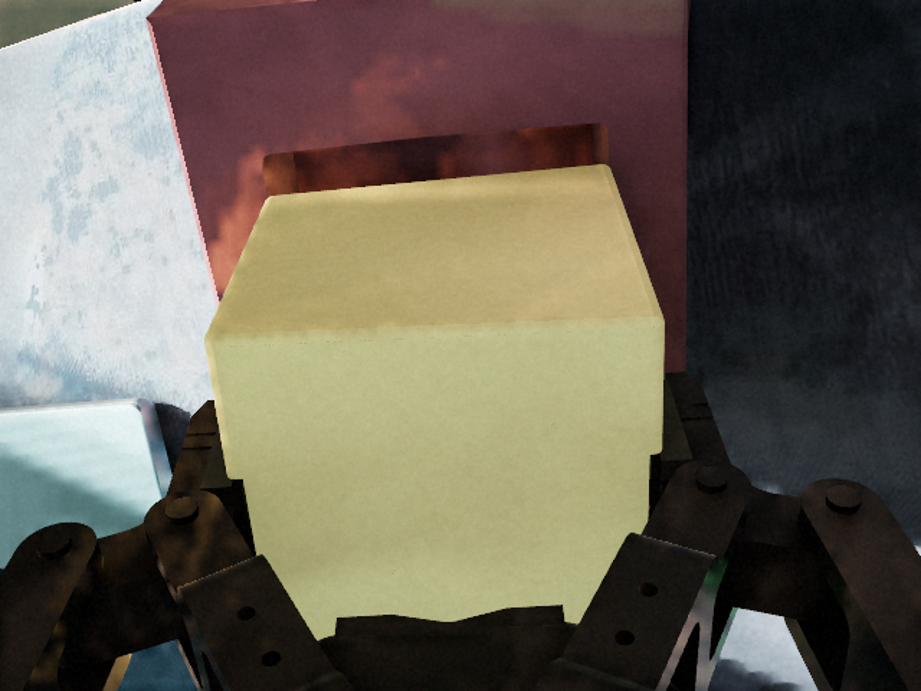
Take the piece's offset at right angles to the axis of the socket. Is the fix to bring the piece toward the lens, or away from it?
Toward the lens, 6.3 mm.

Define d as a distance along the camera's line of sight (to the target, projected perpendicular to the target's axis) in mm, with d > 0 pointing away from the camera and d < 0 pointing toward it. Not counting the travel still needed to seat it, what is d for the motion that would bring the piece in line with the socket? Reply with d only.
-6.3

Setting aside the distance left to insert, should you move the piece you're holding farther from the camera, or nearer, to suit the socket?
Nearer

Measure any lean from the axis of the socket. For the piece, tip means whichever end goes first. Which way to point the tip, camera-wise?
Toward the camera.
